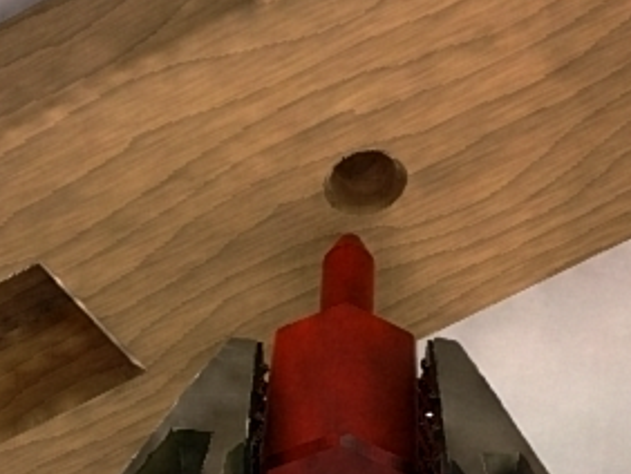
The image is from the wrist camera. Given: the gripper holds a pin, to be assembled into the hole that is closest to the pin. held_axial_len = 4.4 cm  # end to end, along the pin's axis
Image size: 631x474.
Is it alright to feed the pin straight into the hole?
No. Tilt the pin's tail end 11° right and 5° farther from the camera, pivoting on its leading end. Move the pin 4 mm right and 8 mm closer to the camera. Then guide it straight in.
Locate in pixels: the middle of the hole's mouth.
(365, 182)
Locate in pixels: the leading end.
(349, 241)
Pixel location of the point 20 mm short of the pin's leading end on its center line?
(345, 345)
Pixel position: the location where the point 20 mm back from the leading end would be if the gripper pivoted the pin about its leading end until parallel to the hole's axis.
(379, 348)
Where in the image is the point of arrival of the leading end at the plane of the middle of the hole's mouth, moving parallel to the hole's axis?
(348, 234)
